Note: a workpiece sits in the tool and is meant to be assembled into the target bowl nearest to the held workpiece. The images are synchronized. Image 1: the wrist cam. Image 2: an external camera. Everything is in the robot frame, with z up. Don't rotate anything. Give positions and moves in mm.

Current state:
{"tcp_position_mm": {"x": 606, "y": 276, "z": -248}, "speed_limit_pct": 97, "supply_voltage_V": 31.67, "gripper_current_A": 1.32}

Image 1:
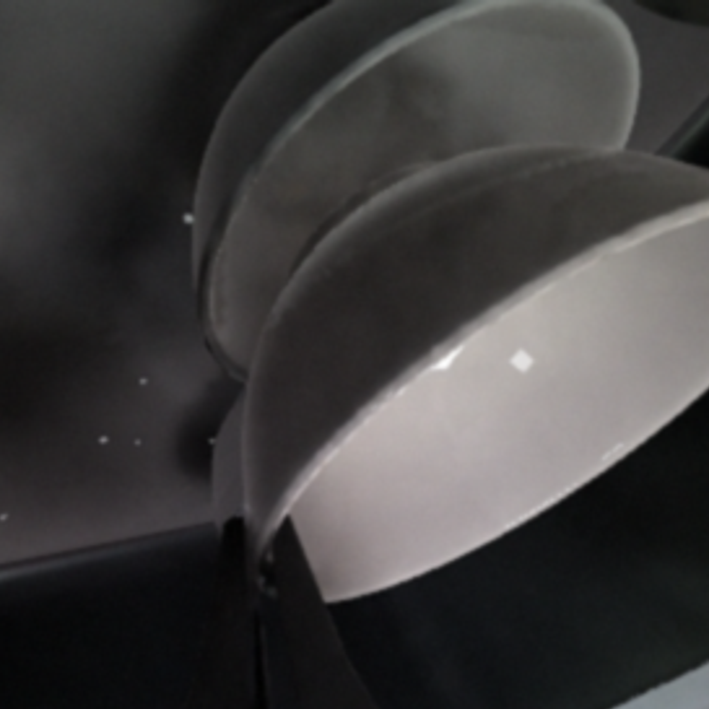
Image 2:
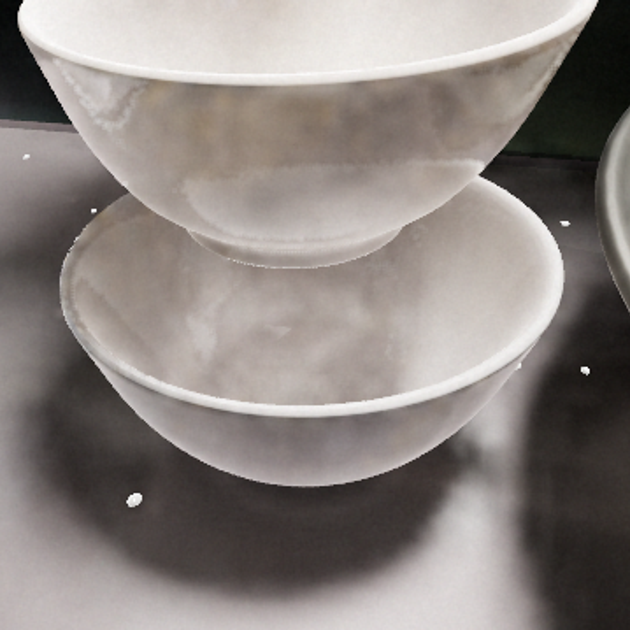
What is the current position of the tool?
{"x": 606, "y": 276, "z": -248}
